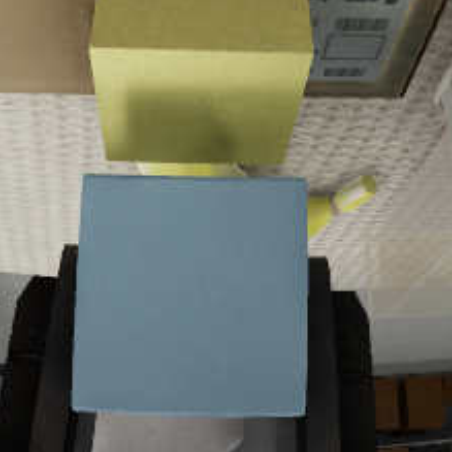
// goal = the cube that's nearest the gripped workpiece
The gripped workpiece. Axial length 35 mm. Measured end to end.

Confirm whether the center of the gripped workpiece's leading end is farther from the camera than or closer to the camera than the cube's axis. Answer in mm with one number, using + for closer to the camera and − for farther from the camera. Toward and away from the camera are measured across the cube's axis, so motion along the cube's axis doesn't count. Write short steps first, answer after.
Leading end at [194, 192], cube at [198, 114]
Gap along the axis ≈ 12.5 mm
Pushed straight on, it lands at [195, 131]
Its miss has a component of 16.8 px farther from the camera
Scale that way ≈ 3.09 px/mm
Offset = 16.8 / 3.09 = 5.4 mm
Answer: -5.4
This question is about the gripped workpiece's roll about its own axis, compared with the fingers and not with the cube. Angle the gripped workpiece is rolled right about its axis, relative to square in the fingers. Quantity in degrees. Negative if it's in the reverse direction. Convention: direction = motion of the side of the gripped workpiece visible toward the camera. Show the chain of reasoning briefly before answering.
Across its leading end, its midline runs from [97, 190] to [292, 193]
Square in the fingers, that would run from [97, 190] to [291, 193]
So it's rolled about 0°
Answer: 0
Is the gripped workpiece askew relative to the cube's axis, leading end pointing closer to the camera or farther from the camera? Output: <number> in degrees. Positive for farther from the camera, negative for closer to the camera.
-19
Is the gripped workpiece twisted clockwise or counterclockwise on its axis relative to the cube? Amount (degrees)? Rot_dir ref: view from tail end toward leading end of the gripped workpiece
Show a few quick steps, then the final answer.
Across its leading end, its midline runs from [97, 190] to [292, 193]
Matched to the cube, that would run from [96, 189] to [291, 194]
So it's rolled about 1° counterclockwise
Answer: Counterclockwise, 1 deg
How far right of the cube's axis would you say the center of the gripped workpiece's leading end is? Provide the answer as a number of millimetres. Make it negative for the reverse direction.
-0.4
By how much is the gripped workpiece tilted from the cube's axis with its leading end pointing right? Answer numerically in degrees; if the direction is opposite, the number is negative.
0
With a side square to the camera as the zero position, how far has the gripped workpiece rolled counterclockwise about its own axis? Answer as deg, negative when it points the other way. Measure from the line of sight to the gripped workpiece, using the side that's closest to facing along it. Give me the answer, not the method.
0
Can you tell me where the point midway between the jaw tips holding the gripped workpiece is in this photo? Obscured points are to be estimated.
[194, 303]
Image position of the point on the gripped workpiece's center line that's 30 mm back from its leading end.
[189, 368]
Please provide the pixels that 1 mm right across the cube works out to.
5.7
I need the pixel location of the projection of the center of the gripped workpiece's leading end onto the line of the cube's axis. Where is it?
[197, 177]
